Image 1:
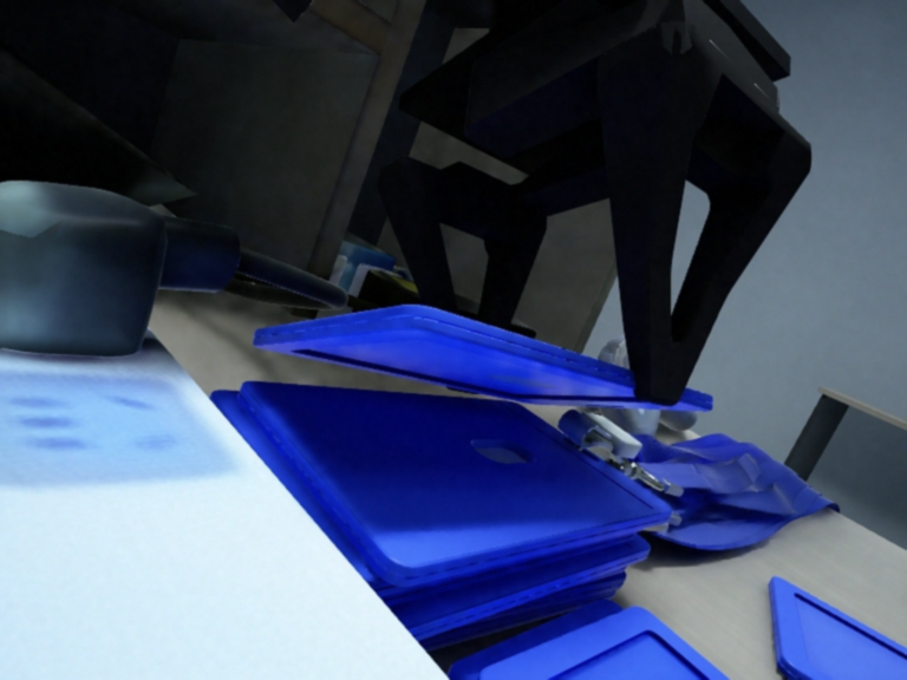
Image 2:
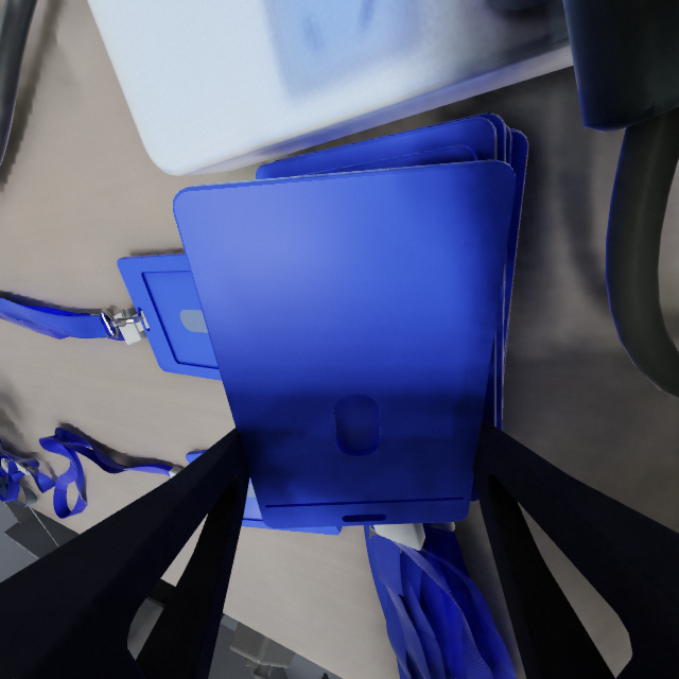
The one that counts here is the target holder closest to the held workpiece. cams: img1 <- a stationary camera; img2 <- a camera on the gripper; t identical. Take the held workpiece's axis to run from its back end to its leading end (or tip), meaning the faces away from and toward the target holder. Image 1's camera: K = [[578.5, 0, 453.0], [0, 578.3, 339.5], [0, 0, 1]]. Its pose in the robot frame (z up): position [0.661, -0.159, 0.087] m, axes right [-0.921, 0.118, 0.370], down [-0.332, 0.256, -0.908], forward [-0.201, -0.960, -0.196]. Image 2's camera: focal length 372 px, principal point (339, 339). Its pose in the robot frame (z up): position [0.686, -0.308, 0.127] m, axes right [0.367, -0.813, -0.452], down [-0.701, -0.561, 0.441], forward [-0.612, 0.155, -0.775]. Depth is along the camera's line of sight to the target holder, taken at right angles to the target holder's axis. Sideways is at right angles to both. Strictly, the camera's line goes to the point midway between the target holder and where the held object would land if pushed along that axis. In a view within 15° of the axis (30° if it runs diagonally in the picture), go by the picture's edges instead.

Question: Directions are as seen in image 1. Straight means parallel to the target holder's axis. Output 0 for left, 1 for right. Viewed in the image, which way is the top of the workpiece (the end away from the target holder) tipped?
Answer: 0

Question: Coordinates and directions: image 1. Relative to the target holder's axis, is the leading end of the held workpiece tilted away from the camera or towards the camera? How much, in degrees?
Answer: towards, 20.0°

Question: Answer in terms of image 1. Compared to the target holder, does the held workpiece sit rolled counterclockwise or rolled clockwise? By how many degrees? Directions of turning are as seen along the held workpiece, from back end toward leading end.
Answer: clockwise, 6.5°

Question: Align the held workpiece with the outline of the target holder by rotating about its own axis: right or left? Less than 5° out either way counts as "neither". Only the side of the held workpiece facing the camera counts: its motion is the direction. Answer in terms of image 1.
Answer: right

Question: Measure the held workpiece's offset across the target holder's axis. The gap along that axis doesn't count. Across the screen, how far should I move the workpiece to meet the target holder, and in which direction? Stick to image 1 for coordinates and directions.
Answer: 3.7 mm to the right

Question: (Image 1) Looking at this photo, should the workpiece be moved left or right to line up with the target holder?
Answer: It should be moved right.

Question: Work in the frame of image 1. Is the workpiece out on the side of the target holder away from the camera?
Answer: Yes
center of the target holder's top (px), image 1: (481, 451)
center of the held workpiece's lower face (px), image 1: (496, 381)
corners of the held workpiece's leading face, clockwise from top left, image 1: (246, 346), (413, 327), (718, 412), (532, 404)
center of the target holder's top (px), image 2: (365, 354)
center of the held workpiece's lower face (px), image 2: (355, 388)
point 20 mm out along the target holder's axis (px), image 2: (336, 388)
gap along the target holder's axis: 18.5 mm
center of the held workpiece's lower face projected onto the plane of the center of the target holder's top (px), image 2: (379, 356)
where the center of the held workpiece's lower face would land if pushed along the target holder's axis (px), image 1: (470, 441)

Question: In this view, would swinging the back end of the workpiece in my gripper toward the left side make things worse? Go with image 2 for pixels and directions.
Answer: No

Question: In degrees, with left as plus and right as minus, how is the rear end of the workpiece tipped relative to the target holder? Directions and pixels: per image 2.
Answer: -22.6°

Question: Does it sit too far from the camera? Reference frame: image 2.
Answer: No.

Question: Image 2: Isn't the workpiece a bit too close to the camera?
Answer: Yes
